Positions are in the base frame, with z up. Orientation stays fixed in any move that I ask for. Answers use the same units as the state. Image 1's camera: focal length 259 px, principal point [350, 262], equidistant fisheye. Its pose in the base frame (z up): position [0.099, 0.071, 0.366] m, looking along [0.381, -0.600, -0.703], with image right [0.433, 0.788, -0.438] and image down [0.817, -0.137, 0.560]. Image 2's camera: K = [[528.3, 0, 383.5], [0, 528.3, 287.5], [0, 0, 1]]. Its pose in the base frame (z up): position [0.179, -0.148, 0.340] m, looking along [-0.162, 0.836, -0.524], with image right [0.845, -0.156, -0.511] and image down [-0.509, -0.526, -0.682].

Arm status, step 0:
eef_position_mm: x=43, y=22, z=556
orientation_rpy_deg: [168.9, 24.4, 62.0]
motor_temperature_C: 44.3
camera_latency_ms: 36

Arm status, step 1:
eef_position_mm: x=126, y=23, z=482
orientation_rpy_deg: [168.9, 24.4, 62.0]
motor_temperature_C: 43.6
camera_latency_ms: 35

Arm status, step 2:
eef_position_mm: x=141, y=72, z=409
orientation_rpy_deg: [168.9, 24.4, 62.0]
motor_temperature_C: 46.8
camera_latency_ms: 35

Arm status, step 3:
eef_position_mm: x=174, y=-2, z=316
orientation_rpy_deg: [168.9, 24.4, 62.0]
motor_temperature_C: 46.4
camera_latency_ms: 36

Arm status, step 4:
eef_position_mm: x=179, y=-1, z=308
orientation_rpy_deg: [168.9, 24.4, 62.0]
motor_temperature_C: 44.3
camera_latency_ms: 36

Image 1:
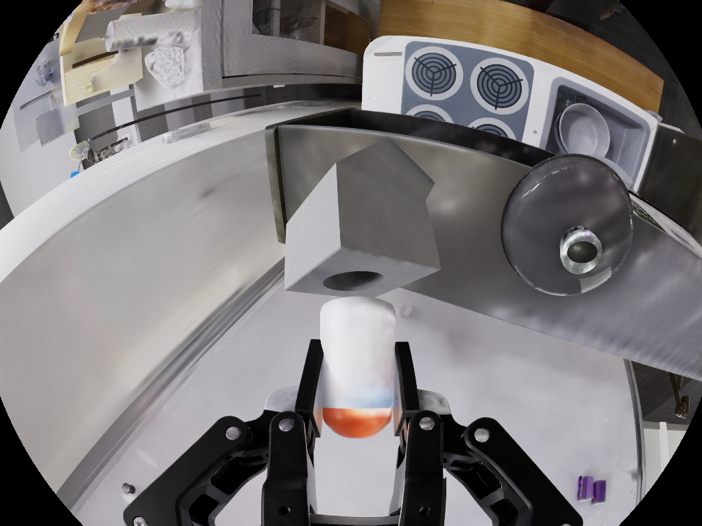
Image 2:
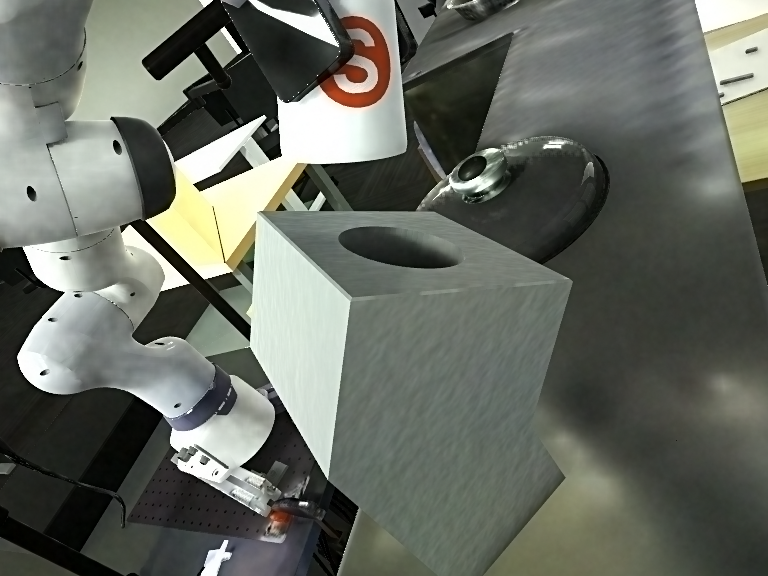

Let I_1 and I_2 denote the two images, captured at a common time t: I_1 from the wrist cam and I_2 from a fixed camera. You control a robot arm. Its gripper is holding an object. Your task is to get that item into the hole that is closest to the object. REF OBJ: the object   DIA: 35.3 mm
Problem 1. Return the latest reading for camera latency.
36 ms
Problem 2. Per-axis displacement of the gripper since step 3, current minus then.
x=5, y=1, z=-8
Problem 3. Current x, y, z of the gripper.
x=179, y=-1, z=308
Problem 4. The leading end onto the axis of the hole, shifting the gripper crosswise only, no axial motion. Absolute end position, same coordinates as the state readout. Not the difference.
x=193, y=-14, z=298
